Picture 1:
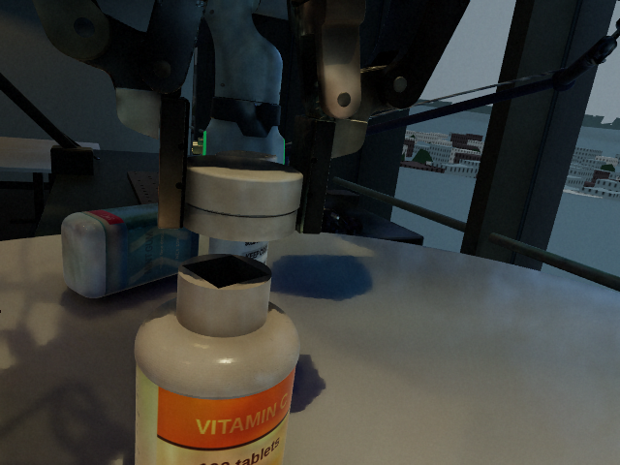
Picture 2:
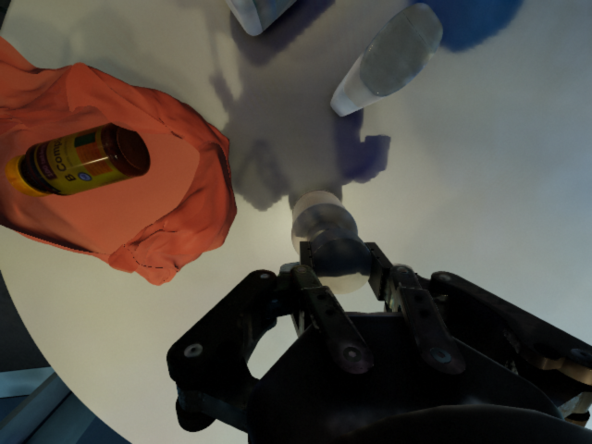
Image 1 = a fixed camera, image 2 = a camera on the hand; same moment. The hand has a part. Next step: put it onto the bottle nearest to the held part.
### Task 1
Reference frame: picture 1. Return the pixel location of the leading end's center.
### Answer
[238, 222]
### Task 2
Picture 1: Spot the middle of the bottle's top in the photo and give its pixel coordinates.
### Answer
[226, 270]
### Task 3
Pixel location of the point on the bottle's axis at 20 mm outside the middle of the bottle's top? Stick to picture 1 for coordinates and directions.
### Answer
[230, 213]
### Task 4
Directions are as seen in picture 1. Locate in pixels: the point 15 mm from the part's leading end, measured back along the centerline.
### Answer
[242, 178]
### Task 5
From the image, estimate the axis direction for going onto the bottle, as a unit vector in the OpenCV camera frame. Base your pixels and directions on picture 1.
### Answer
[-0.13, 0.95, 0.29]
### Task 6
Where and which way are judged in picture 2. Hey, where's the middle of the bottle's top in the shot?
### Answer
[328, 248]
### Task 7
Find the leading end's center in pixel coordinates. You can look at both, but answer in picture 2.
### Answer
[336, 253]
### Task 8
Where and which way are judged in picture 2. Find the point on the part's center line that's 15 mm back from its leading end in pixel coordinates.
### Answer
[340, 264]
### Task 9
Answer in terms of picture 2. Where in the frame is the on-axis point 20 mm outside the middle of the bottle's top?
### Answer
[332, 260]
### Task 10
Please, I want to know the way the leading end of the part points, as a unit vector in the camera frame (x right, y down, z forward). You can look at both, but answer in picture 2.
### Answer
[0.00, -0.33, 0.95]
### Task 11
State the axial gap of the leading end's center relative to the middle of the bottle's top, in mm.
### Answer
16.2 mm
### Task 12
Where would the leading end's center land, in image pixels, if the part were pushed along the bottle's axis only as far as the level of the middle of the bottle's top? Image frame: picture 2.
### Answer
[333, 244]
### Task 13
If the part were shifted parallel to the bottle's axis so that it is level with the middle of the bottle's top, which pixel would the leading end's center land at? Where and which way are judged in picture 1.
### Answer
[234, 266]
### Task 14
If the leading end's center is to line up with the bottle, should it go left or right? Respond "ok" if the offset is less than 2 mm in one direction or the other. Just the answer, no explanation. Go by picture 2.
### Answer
Left
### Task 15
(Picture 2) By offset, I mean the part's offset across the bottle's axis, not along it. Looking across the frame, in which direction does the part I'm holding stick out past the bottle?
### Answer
To the right.
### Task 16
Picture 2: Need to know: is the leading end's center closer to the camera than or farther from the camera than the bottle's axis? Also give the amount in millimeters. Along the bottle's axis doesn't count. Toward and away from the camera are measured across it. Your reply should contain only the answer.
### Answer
Closer, 1.6 mm
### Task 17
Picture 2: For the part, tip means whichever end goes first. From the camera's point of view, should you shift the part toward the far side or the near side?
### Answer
The far side
